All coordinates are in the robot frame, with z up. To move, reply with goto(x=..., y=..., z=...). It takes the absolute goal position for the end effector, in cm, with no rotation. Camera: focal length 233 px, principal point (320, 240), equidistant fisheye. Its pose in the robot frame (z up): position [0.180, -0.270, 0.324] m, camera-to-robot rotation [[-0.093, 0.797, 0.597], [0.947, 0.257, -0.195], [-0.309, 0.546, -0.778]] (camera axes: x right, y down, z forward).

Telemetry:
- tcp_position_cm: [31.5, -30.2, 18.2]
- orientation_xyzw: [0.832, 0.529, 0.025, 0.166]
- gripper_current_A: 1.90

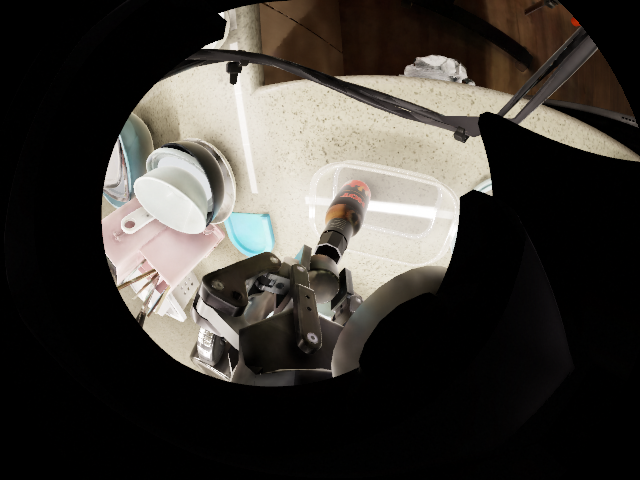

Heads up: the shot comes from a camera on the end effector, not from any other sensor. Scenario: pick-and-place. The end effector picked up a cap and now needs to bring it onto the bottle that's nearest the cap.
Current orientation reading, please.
[0.832, 0.529, 0.025, 0.166]
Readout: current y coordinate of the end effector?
-30.2
